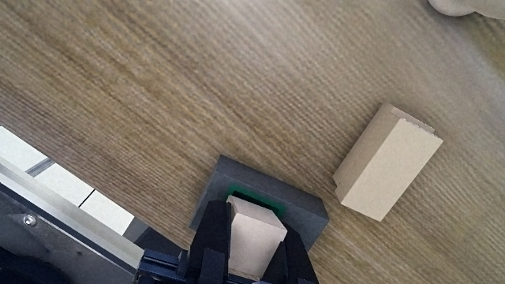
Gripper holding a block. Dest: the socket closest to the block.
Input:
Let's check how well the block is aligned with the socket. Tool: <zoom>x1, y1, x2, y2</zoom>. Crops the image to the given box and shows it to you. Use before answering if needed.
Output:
<zoom>170, 164, 290, 284</zoom>
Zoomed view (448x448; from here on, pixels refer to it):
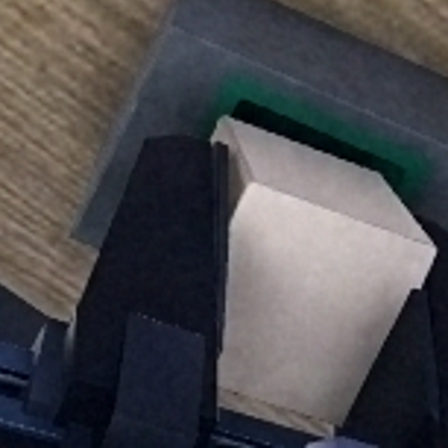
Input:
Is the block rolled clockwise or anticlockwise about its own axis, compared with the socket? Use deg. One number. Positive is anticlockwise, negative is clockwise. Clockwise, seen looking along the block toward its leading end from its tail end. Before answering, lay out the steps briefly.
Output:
Across its leading end, its midline runs from (233, 305) to (304, 144)
Matched to the socket, that would run from (233, 305) to (304, 144)
So it's rolled about 0°
Answer: 0
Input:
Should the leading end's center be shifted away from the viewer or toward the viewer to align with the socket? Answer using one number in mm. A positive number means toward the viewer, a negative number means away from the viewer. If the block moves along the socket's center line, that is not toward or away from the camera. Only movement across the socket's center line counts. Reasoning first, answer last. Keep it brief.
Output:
Leading end at (268, 225), socket at (286, 203)
Gap along the axis ≈ 6.0 mm
Pushed straight in, it lands at (270, 203)
Its miss has a component of 0.9 px away from the viewer
Scale that way ≈ 5.0 px/mm
Offset = 0.9 / 5.0 = 0.2 mm
Answer: +0.2
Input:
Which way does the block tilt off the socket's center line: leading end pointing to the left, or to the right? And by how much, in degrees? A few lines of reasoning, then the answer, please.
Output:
Leading end at (268, 225)
20 mm back along its center line: (292, 278)
If it were straight, that would be at (263, 308)
The difference has a component of 27.4 px to the right
At about 6.77 px/mm, that's 27.4 / 6.77 = 4.0 mm
Its tail end leans asin(4.0 / 20) = 12° that way, so its leading end points to the left
Answer: Left, 12 degrees
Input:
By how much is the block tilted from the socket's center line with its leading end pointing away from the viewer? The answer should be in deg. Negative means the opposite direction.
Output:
+14
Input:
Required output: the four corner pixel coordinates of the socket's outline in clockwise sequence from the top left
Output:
(238, 96), (410, 169), (329, 302), (165, 236)
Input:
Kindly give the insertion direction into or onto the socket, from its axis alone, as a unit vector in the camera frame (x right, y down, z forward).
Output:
[0.01, -0.35, 0.94]
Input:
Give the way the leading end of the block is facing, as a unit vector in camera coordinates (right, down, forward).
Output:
[-0.21, -0.12, 0.97]
